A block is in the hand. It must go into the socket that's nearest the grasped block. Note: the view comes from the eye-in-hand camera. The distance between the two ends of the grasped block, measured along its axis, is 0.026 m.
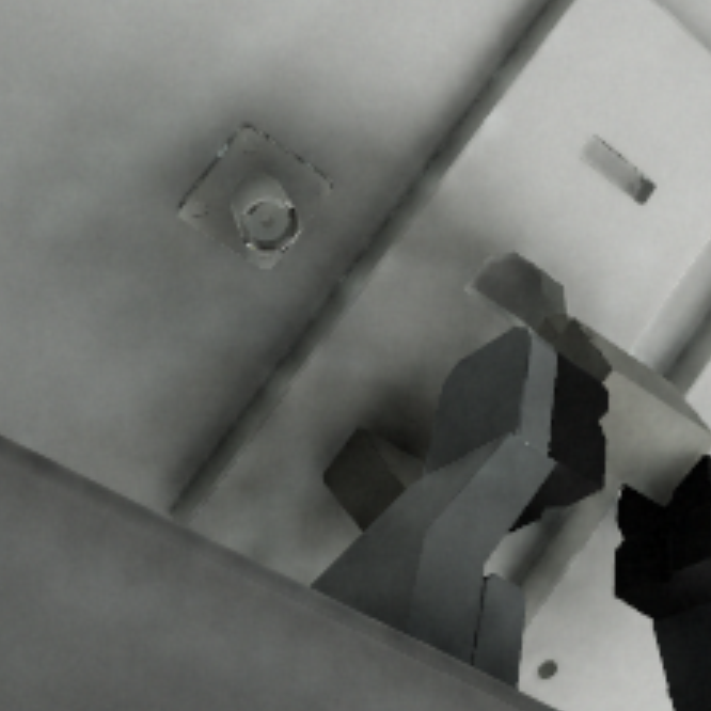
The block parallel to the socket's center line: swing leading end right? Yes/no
no
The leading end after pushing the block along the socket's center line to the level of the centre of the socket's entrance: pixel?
[541, 316]
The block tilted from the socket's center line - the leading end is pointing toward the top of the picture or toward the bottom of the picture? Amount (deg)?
up, 4.2°
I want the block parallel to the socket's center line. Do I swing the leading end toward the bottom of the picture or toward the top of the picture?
down
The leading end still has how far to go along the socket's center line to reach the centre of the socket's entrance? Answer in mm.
15 mm
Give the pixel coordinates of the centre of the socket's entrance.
[522, 293]
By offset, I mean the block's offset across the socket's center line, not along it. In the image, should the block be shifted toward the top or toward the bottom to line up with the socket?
Toward the top
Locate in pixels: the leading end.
[576, 351]
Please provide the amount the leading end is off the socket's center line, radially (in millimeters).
6 mm
